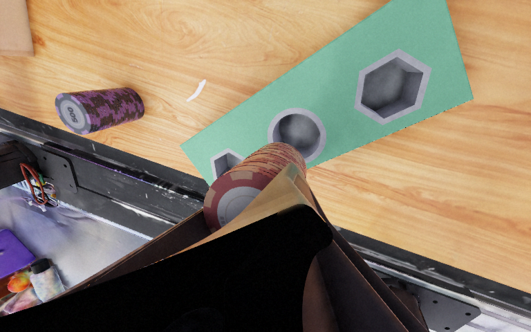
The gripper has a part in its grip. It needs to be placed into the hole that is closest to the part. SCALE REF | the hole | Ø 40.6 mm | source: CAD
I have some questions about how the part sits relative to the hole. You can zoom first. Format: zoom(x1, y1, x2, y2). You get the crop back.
zoom(210, 100, 360, 250)
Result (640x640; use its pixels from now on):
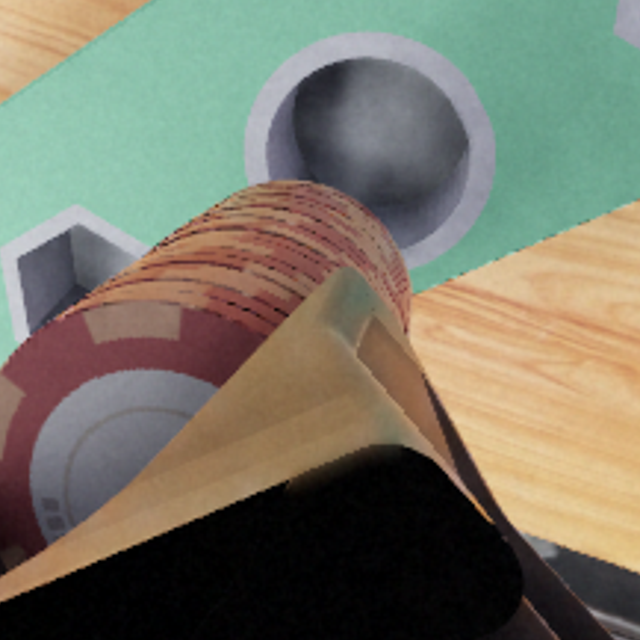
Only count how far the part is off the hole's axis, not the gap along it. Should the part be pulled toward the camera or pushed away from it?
pulled
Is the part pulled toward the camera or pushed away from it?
pushed
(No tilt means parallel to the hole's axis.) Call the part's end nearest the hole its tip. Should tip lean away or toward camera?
toward
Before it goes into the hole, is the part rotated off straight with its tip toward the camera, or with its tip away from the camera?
It's rotated with its tip away from the camera.
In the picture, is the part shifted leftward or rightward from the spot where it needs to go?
It's shifted leftward.
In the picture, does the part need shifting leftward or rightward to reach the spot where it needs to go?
It needs shifting rightward.
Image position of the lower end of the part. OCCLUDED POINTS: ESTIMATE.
[290, 298]
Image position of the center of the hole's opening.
[365, 160]
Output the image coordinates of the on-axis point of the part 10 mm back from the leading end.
[279, 317]
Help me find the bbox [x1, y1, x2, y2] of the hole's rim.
[266, 57, 470, 254]
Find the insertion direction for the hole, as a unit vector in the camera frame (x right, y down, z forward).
[0.25, -0.43, 0.87]
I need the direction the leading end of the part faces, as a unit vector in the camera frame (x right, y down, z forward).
[0.24, -0.27, 0.93]
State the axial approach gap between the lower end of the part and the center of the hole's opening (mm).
40.8
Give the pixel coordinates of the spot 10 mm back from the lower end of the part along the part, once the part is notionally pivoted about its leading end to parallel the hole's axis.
[278, 327]
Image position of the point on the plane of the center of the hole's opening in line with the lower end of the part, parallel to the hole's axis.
[328, 210]
